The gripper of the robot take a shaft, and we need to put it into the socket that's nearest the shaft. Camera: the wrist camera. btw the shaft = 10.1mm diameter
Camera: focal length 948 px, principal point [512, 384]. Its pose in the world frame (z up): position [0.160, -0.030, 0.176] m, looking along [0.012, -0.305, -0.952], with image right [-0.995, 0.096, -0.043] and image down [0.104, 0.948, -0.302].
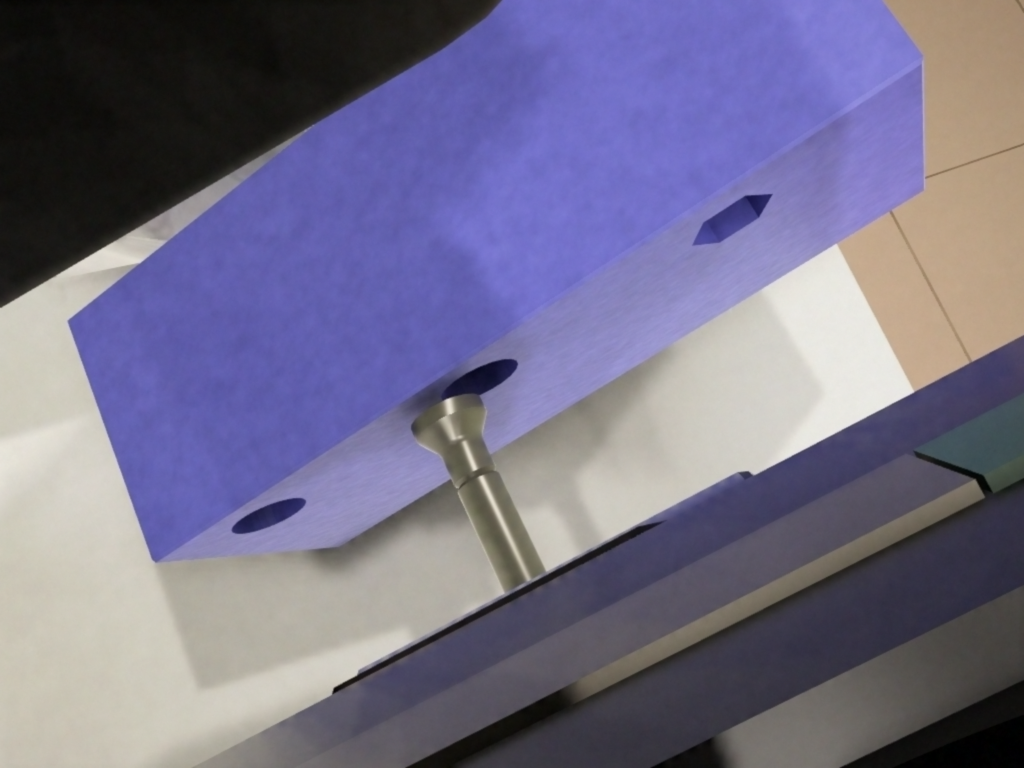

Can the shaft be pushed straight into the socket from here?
No. Shift the shaft 5.9 mm to the right and 0.8 mm away from the viewer. Then push it straight in.
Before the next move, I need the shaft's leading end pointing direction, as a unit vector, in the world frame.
[0.34, -0.94, -0.03]
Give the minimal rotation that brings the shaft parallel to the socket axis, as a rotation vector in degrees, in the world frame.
[-1, -1, 0]
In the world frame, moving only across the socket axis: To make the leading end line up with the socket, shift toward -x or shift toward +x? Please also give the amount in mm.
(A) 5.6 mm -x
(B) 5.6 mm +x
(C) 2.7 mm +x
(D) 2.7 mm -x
A
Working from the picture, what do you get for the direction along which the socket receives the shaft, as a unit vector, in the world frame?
[0.34, -0.94, 0.00]
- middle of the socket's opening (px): [479, 381]
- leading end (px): [444, 410]
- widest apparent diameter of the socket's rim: 85 px
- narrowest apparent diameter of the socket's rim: 26 px
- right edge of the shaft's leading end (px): [479, 393]
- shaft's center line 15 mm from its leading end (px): [491, 510]
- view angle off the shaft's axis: 71 deg
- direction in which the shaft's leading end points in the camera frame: [-0.43, -0.85, 0.32]
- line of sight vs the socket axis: 72 deg
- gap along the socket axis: 1.7 mm
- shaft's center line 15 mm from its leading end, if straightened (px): [492, 510]
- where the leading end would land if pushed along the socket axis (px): [439, 399]
